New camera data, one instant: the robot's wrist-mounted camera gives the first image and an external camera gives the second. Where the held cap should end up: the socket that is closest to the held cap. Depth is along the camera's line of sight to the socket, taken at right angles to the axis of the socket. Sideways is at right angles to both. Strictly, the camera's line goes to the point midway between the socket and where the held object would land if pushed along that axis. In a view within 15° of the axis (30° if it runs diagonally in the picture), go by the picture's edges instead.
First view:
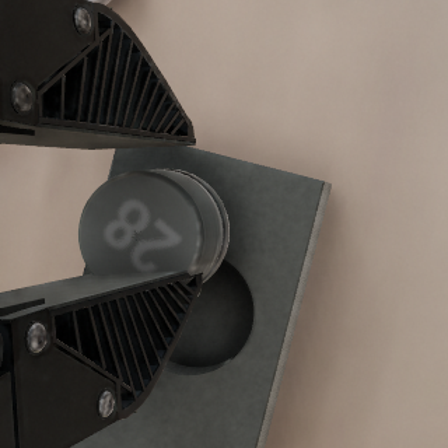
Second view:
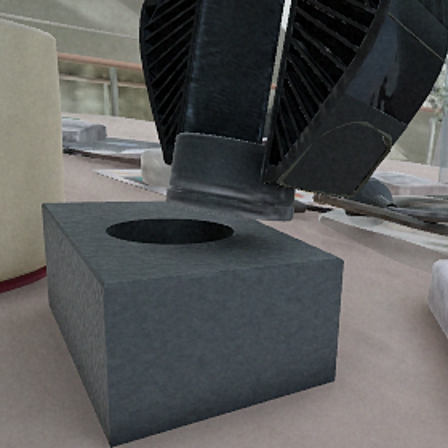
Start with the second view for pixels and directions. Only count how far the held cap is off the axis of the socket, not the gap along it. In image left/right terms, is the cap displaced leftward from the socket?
No
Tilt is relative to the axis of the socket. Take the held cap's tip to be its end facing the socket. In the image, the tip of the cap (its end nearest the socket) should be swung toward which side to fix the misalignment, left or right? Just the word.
right
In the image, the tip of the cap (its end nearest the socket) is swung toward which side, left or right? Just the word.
left
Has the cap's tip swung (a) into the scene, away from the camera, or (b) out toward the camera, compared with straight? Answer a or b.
b
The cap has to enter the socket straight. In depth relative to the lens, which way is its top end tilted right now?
Away from the lens
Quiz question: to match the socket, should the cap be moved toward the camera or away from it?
Away from it
